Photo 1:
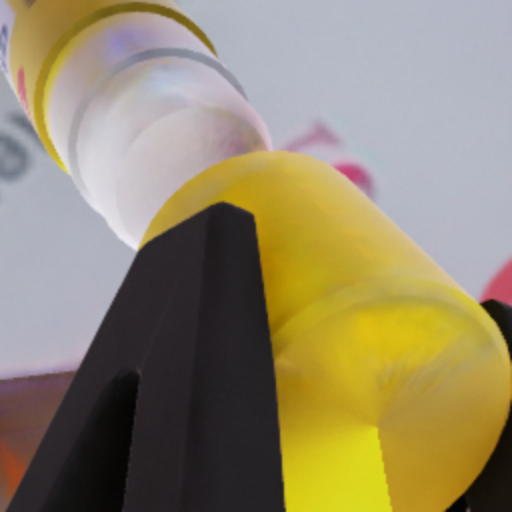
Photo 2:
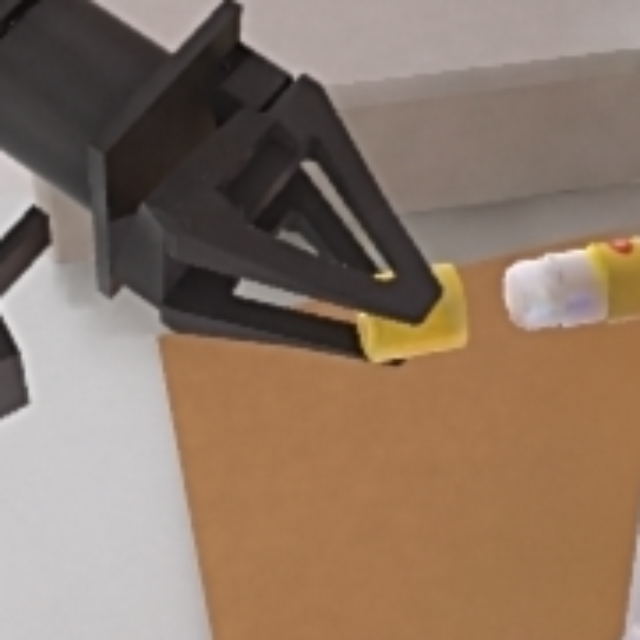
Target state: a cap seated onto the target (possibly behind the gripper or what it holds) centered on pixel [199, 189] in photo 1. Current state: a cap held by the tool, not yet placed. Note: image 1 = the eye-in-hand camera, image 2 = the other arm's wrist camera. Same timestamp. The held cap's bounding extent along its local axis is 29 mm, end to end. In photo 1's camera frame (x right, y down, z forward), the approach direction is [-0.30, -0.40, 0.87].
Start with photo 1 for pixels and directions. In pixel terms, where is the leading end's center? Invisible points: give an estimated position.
(256, 273)
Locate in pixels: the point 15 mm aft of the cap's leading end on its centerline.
(313, 345)
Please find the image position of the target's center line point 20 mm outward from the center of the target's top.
(260, 270)
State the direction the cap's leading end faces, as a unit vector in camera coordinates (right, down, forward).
[-0.31, -0.39, 0.87]
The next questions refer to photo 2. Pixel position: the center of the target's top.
(509, 298)
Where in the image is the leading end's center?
(455, 304)
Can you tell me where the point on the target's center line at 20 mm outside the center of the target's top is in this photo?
(447, 308)
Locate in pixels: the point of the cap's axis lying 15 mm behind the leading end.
(408, 312)
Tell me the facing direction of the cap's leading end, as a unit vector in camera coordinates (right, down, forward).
[0.97, -0.12, 0.23]
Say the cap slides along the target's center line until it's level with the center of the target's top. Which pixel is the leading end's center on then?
(507, 296)
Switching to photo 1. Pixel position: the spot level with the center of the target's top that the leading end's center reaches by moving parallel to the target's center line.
(205, 205)
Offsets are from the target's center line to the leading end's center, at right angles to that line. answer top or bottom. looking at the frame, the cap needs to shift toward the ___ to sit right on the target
top
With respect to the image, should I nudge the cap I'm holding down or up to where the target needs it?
up
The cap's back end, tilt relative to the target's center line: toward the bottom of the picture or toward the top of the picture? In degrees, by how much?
0.5° up
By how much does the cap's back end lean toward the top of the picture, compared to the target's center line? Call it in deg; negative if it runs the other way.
0.5
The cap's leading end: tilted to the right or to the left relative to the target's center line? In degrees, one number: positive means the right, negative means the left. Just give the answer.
-0.4
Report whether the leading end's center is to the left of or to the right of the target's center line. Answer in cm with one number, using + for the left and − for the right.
-0.1
